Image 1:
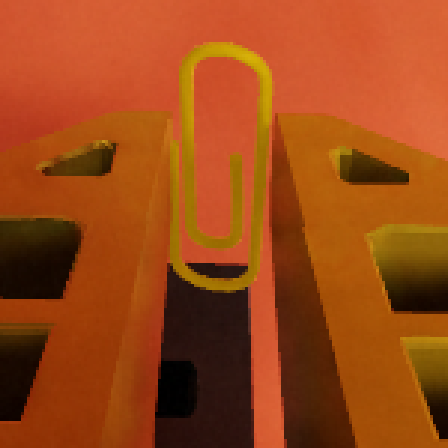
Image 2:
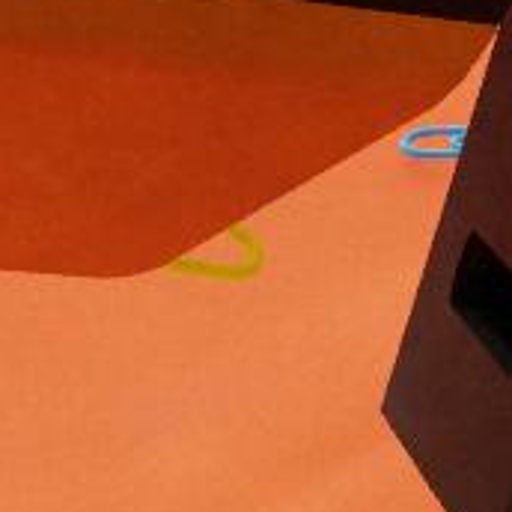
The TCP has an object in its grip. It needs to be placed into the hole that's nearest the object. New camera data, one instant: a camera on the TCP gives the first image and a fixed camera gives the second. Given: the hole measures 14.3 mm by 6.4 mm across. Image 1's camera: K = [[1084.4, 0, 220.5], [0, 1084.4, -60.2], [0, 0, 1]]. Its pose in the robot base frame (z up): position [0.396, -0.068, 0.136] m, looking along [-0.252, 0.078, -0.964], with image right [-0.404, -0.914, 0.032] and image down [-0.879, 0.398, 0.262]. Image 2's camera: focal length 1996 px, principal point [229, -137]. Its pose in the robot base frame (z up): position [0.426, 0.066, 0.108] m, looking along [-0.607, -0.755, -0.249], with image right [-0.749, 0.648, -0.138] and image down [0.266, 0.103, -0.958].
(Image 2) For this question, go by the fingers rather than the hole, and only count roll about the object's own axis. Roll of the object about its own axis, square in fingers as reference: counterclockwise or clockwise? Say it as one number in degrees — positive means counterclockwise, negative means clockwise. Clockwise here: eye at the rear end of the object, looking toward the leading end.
-10
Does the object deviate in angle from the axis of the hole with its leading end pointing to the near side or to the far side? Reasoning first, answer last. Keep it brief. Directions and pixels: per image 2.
Leading end at [261, 252]
10 mm back along its center line: [140, 231]
If it were straight, that would be at [138, 229]
The difference has a component of 2.2 px to the near side
At about 3.68 px/mm, that's 2.2 / 3.68 = 0.6 mm
Its rear end leans asin(0.6 / 10) = 3° that way, so its leading end points to the far side
Final answer: Far side
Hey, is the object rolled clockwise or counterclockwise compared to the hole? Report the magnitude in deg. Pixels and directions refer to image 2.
Clockwise, 10°
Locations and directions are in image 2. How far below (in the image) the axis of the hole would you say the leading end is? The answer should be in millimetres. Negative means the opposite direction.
-0.5
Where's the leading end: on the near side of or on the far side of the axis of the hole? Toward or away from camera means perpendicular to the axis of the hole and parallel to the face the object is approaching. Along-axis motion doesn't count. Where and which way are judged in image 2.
Far side
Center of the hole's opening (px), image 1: [132, 387]
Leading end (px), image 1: [214, 287]
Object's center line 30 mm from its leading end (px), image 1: [214, 84]
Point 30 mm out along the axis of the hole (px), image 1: [136, 217]
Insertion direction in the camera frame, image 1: [-0.06, 0.77, 0.64]
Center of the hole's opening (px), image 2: [490, 300]
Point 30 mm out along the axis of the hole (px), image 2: [111, 231]
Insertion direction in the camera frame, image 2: [0.93, 0.23, 0.28]
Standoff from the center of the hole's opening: 15.7 mm
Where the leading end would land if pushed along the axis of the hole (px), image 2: [446, 286]
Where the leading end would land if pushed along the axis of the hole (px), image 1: [205, 369]
